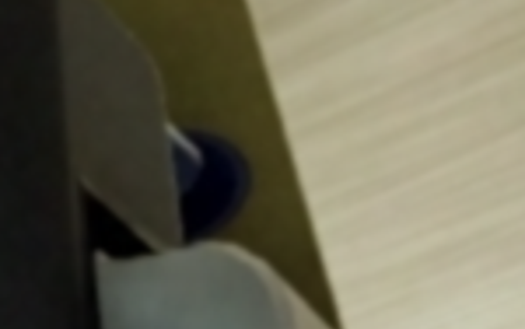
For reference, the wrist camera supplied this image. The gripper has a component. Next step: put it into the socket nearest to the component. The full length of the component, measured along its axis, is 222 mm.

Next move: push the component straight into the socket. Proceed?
No. Tilt the component's back end 14° to the right, pivoting on its leading end. Then slide it straight in.

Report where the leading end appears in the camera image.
(153, 178)

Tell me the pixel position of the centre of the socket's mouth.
(160, 189)

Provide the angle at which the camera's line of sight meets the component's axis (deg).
35

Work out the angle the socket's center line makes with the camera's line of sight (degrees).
31

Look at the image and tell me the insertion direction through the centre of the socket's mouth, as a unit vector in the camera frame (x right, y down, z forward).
[0.26, 0.61, 0.75]

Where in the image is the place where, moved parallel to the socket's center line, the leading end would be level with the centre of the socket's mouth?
(159, 190)
